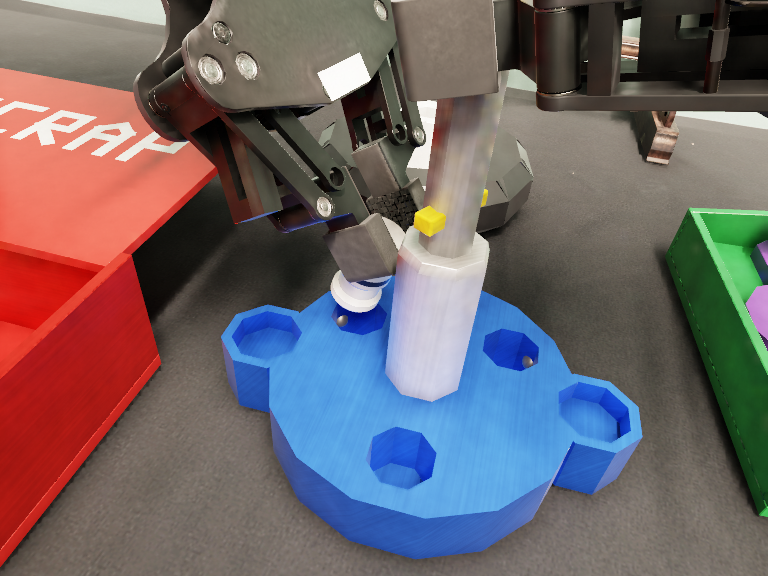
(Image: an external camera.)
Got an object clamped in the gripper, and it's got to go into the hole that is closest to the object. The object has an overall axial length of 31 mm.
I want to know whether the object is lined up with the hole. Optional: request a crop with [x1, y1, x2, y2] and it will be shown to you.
[300, 220, 420, 340]
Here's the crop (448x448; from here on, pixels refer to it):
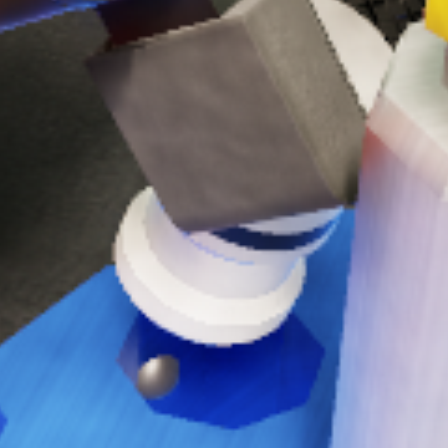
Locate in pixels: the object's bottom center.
(201, 277)
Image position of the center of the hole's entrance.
(221, 356)
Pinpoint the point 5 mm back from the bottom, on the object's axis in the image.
(216, 244)
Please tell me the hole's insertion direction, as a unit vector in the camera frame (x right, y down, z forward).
[-0.07, 0.76, 0.64]
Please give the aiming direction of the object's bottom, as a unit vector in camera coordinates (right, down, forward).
[-0.32, 0.62, 0.72]
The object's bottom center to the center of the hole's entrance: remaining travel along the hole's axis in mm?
4.9 mm
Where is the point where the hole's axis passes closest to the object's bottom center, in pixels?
(224, 318)
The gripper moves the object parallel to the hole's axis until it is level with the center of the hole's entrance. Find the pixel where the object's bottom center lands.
(199, 315)
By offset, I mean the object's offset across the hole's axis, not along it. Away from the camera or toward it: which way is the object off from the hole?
away
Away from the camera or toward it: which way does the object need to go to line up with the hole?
toward
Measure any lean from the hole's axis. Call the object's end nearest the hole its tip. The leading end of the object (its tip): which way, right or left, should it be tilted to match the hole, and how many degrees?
Right, 15°
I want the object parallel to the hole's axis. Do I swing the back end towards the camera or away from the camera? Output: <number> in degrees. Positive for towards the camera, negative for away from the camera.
-9
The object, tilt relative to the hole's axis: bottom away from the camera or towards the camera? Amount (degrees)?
Away, 9°
